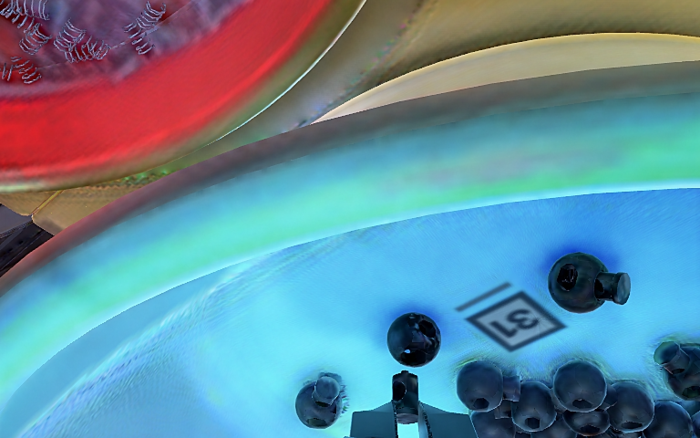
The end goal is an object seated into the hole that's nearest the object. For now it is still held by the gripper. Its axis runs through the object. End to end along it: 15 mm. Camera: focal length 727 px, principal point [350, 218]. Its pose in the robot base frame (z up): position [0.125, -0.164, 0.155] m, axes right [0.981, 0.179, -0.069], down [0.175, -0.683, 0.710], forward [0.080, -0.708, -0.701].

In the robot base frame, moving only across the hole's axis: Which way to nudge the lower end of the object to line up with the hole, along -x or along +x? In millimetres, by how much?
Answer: +x, 3.4 mm

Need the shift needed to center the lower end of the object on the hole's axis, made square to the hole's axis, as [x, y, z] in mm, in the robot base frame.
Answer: [3.4, -2.4, 0.0]

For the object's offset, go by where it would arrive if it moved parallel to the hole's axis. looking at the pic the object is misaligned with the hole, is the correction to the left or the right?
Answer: to the right

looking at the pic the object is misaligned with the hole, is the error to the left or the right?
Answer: to the left

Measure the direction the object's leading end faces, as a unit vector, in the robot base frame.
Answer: [-0.07, 0.15, -0.99]

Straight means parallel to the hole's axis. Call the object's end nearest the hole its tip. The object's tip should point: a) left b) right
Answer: b

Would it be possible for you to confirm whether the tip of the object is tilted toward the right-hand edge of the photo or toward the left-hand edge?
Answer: It is tilted toward the left-hand edge.

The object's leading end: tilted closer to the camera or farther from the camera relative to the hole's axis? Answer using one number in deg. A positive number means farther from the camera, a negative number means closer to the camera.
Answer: -9

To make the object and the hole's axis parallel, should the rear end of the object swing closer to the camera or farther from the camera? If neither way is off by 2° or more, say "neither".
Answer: closer

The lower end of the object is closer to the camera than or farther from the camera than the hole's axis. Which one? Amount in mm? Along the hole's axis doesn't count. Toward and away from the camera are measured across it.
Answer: closer, 3.1 mm

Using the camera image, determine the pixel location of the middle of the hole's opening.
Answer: [413, 357]

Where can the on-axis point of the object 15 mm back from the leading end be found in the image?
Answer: [405, 417]

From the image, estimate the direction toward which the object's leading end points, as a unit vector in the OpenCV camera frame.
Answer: [0.03, -0.81, 0.58]

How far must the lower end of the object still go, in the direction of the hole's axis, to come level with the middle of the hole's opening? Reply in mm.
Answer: 7.5 mm

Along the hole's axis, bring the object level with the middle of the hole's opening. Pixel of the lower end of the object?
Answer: [405, 351]

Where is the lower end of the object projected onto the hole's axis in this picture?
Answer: [413, 377]

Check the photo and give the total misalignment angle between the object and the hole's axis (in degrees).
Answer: 9°
